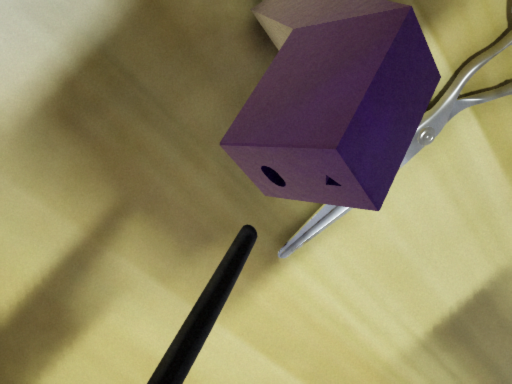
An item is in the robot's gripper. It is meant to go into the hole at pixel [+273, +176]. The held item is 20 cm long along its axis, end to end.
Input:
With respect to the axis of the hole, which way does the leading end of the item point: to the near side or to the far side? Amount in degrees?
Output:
0°
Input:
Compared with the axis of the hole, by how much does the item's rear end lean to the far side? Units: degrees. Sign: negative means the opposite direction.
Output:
0
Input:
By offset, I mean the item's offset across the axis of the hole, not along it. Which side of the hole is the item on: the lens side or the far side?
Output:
the lens side
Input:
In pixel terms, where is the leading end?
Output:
[252, 227]
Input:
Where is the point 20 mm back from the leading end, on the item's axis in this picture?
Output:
[201, 318]
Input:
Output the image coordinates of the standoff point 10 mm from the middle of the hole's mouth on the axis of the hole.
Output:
[252, 213]
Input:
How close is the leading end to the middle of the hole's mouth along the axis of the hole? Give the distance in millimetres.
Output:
14.6 mm
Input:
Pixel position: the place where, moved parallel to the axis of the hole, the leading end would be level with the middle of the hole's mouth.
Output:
[285, 169]
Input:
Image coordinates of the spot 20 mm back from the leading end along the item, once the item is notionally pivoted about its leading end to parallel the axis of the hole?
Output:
[200, 318]
